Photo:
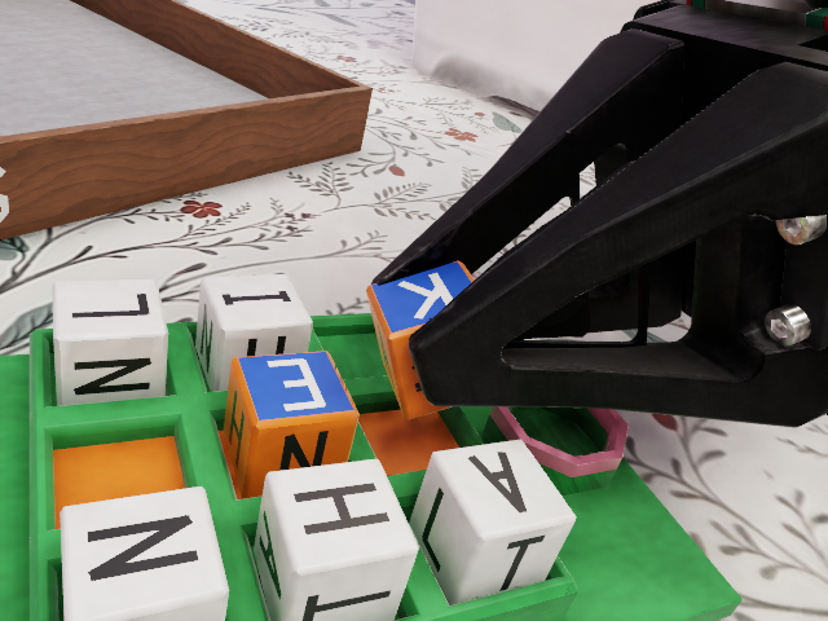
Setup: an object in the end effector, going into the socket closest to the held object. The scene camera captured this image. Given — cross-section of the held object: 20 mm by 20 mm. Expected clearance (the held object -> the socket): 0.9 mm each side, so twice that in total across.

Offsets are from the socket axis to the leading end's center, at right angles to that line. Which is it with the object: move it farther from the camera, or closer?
Move it farther from the camera, 2.9 mm.

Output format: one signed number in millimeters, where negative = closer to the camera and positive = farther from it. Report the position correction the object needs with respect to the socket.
2.9

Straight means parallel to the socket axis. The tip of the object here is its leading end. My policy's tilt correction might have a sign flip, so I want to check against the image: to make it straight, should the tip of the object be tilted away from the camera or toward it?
The tip should be tilted toward the camera.

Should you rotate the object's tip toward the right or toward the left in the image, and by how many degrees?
Toward the left, 22°

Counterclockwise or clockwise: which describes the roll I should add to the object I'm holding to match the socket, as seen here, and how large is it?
Counterclockwise, 9°.

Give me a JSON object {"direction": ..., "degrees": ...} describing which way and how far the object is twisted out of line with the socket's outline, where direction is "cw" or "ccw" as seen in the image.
{"direction": "cw", "degrees": 9}

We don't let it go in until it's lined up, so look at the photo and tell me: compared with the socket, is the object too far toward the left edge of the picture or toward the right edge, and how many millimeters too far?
Toward the right edge, 2.2 mm

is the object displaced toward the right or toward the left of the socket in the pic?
toward the right

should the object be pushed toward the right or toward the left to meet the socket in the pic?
toward the left

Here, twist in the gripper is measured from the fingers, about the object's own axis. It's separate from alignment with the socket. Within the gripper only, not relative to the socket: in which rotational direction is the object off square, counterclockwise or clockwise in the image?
Clockwise

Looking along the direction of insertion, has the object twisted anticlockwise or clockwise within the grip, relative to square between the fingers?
clockwise
